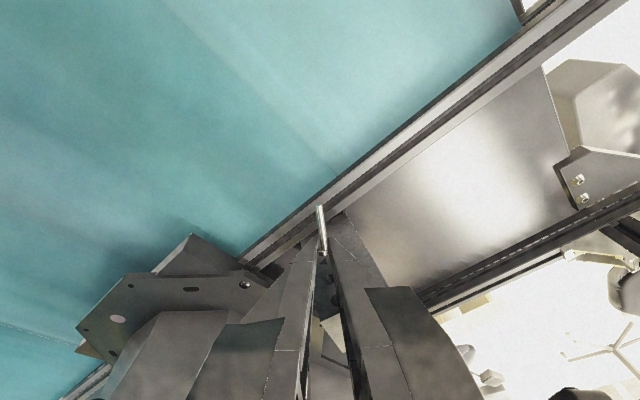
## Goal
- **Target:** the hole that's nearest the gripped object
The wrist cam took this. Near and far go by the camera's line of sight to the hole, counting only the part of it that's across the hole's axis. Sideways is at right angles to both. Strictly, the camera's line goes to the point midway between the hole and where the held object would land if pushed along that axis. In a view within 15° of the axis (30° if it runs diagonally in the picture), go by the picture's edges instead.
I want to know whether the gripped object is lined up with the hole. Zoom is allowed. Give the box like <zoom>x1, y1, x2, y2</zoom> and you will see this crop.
<zoom>260, 200, 370, 310</zoom>
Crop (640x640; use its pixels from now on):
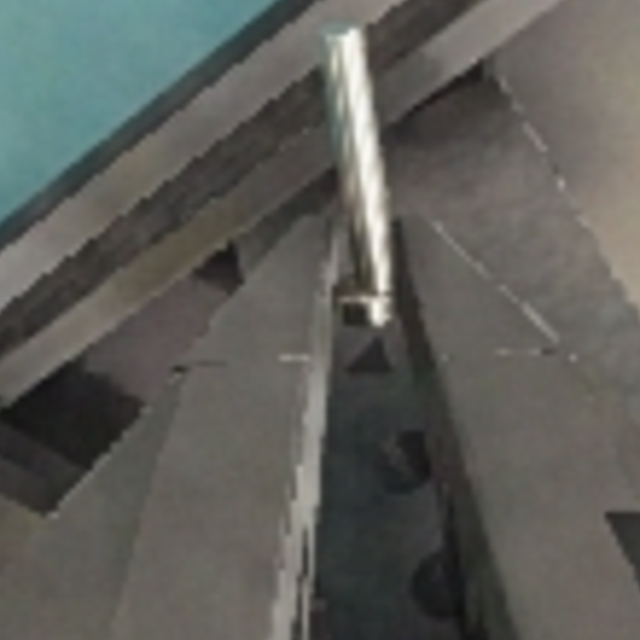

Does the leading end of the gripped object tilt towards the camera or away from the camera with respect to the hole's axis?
Towards

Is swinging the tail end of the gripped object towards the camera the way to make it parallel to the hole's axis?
Yes

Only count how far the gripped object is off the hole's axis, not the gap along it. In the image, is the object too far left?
No

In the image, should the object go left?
Yes

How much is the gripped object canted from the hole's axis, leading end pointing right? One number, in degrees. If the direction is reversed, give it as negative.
-19

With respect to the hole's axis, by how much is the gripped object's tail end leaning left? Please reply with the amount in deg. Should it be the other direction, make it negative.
-19

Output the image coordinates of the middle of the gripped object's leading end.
(369, 311)

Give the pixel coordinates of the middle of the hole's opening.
(405, 462)

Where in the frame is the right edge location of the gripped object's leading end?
(403, 303)

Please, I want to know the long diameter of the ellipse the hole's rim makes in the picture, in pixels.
72

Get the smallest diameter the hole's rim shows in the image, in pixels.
56

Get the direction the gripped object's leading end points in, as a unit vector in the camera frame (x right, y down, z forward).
[0.14, 0.96, 0.25]

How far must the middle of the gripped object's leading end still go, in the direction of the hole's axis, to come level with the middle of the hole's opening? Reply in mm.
21.8 mm

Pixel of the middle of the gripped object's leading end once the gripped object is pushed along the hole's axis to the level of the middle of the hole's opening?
(445, 446)

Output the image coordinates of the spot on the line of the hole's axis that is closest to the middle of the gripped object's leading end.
(326, 329)

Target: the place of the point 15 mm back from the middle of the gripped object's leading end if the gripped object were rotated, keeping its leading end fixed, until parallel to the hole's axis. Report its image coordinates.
(309, 204)
